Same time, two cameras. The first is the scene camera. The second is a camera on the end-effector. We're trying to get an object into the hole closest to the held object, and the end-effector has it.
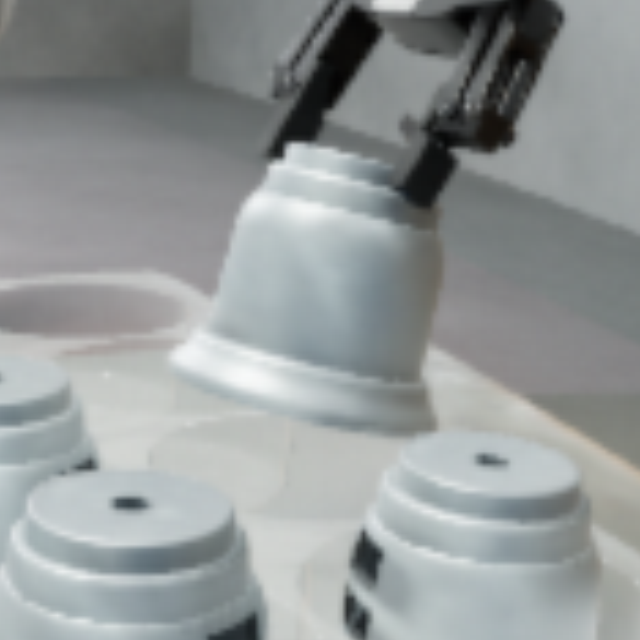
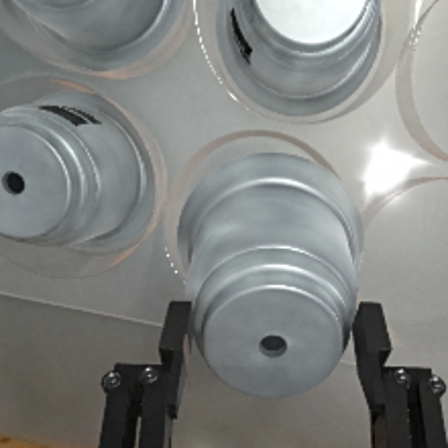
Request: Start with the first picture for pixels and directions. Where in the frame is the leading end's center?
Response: (301, 399)

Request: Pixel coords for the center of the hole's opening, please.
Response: (300, 462)

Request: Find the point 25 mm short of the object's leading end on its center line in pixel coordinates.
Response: (320, 327)

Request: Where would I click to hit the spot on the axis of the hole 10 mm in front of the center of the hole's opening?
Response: (303, 433)

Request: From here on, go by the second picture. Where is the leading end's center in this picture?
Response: (271, 244)

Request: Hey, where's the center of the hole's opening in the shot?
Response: (258, 229)

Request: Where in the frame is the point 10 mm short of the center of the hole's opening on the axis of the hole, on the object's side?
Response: (257, 232)

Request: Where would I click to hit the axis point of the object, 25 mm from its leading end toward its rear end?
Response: (271, 268)

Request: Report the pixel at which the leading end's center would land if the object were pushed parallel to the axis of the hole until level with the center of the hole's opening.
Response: (271, 237)

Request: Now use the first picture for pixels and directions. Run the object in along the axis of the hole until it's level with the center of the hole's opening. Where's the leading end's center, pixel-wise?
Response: (297, 453)

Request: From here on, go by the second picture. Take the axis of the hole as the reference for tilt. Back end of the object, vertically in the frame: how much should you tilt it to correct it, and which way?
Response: 13°, up

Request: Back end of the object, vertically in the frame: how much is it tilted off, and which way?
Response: 13°, down

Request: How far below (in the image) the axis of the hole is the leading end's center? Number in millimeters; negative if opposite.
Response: 4.7

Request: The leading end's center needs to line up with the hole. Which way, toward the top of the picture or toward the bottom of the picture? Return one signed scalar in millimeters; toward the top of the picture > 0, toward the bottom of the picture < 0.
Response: 4.7

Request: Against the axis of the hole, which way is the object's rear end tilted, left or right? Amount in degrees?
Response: 0°
